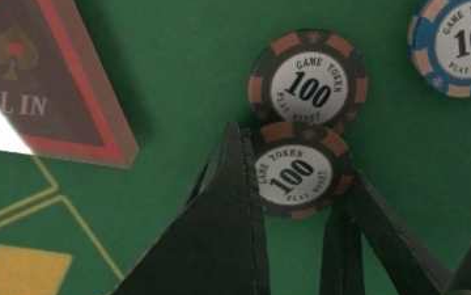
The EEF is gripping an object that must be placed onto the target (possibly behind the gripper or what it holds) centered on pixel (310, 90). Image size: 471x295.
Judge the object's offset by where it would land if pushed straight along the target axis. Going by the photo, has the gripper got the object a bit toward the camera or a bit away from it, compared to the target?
A bit away from the camera, 20.9 mm.

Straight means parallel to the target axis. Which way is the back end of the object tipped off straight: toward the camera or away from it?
The back end is tipped away from the camera.

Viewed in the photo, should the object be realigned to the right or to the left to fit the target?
Right

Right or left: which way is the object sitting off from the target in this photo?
left

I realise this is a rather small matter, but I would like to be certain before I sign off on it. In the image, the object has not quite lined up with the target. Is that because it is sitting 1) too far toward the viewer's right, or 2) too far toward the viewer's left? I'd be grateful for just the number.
2

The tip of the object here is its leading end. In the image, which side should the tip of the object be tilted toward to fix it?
Left

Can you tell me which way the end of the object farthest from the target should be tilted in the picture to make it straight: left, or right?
Right
